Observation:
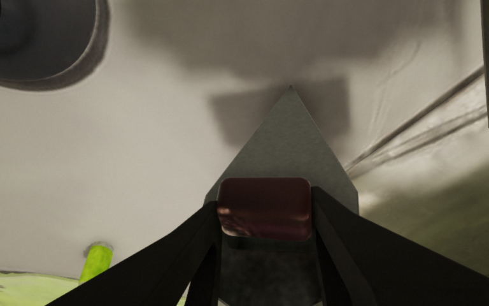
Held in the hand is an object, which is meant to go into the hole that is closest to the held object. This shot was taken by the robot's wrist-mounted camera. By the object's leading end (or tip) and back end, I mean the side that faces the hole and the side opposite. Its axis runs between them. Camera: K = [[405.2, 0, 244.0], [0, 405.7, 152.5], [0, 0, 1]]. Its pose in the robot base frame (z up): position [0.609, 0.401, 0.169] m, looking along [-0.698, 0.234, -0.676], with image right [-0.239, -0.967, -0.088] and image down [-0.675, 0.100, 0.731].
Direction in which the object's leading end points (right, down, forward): [0.24, 0.53, 0.81]
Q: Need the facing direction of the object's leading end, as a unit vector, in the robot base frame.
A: [-0.98, 0.01, -0.18]
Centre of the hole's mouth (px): [272, 231]
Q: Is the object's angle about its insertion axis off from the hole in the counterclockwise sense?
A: No.
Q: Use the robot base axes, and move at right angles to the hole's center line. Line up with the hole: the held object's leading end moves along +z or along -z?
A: +z
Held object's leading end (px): [267, 221]
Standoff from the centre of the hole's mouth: 3.8 mm
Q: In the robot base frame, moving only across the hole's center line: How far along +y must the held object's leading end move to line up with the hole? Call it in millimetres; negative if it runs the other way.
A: -1.1
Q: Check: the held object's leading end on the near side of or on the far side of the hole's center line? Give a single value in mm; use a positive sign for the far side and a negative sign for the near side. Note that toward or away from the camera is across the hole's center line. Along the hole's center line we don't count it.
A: 2.1
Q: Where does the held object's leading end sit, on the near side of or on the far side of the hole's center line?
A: Far side
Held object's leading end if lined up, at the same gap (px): [270, 226]
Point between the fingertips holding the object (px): [264, 209]
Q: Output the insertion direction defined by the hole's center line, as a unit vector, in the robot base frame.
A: [-1.00, 0.00, 0.00]
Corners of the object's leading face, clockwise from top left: [230, 202], [311, 205], [309, 243], [224, 237]
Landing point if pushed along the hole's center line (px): [269, 227]
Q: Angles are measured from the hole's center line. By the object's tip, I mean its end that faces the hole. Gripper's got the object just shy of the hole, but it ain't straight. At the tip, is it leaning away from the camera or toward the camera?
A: Away
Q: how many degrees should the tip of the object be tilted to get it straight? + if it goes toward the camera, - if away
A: +10°
